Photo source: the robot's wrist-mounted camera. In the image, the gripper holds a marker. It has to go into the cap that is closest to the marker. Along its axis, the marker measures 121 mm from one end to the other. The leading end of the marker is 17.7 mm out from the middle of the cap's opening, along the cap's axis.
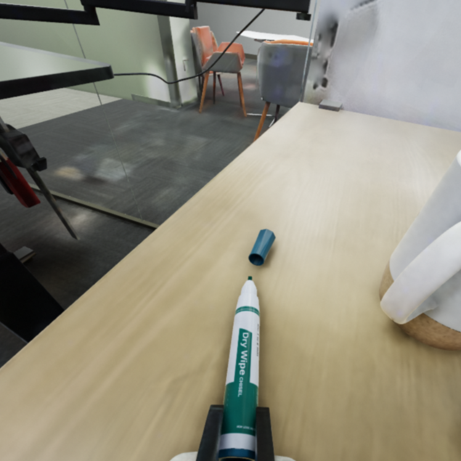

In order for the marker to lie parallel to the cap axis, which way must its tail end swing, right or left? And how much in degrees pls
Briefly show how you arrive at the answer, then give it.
Leading end at (250, 276)
50 mm back along its center line: (246, 329)
If it were straight, that would be at (227, 328)
The difference has a component of 17.6 px right
At about 1.46 px/mm, that's 17.6 / 1.46 = 12.1 mm
Its tail end leans asin(12.1 / 50) = 14° that way, so its leading end points left
=> left, 14°
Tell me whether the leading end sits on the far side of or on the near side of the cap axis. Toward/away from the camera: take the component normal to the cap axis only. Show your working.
Leading end at (250, 276), cap at (256, 259)
Gap along the axis ≈ 17.7 mm
Pushed straight in, it lands at (256, 262)
Its miss has a component of 2.7 px to the far side
Scale that way ≈ 0.78 px/mm
Offset = 2.7 / 0.78 = 3.5 mm
=> far side
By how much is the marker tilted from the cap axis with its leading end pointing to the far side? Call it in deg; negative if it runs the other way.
7
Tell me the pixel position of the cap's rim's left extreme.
(249, 256)
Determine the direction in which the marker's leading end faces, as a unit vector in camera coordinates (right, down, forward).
[0.02, -0.67, 0.74]
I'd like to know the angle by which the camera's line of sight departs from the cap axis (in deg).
46°
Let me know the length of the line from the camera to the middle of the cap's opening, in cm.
21.3 cm
